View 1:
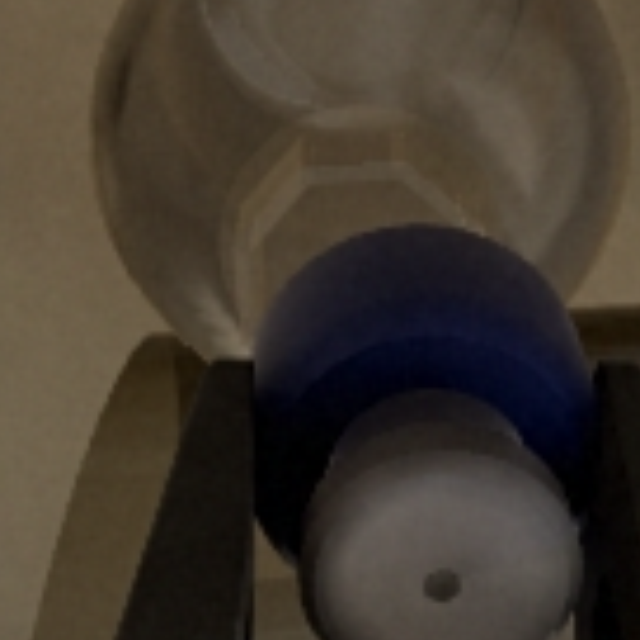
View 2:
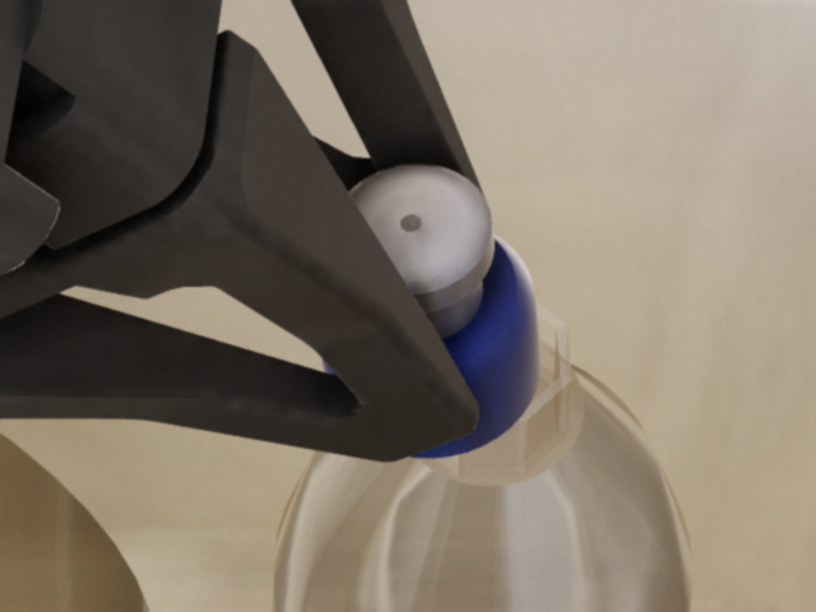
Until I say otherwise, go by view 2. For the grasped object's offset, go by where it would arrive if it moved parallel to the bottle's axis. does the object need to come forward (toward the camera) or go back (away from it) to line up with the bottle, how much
back, 4.1 mm
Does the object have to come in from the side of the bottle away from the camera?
No
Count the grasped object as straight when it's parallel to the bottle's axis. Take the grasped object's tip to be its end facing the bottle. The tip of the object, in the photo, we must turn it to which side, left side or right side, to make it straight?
left
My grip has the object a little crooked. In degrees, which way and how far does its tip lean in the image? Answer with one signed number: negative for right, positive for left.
-5°
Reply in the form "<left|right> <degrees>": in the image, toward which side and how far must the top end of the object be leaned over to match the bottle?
right 5
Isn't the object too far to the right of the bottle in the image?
No
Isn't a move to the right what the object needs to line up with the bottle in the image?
Yes
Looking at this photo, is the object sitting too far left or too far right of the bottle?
It's sitting too far left.
